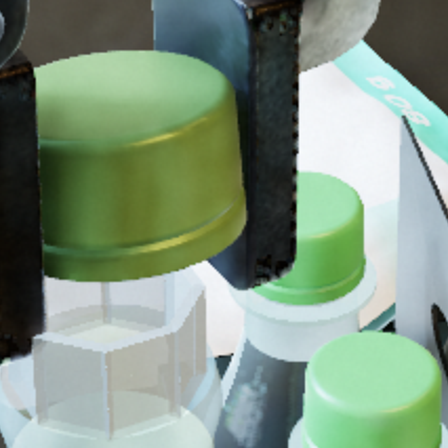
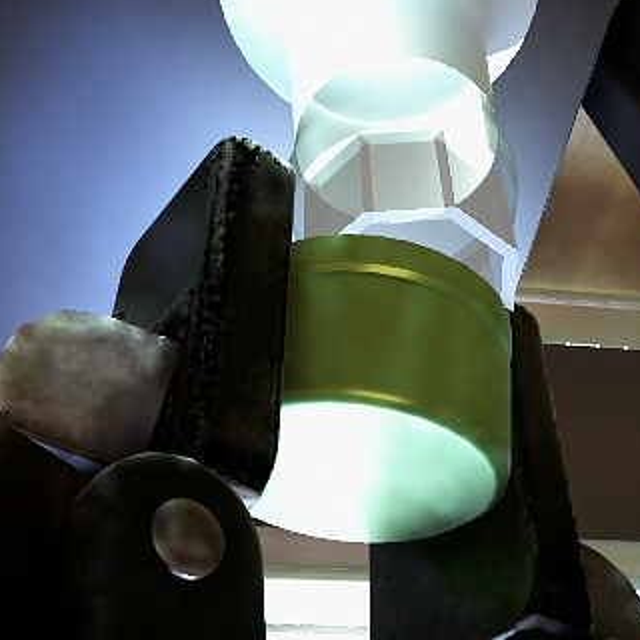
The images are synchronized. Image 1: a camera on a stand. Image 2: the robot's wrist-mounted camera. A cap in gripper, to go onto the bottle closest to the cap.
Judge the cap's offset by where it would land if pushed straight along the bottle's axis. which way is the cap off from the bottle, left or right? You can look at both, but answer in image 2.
left

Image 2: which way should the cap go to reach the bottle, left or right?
right

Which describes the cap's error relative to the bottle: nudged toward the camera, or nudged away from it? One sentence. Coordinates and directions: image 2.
It's nudged toward the camera.

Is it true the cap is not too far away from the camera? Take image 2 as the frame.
Yes

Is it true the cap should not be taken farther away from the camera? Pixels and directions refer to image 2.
No

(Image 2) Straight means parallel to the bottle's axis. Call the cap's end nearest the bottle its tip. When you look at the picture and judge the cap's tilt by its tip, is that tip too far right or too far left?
The tip is too far right.

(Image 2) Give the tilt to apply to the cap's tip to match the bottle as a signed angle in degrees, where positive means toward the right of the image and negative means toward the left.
-8°

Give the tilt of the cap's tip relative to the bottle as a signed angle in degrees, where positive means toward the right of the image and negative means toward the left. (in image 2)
+8°

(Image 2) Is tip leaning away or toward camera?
toward

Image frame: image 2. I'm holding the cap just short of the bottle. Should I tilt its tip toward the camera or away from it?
Away from the camera.
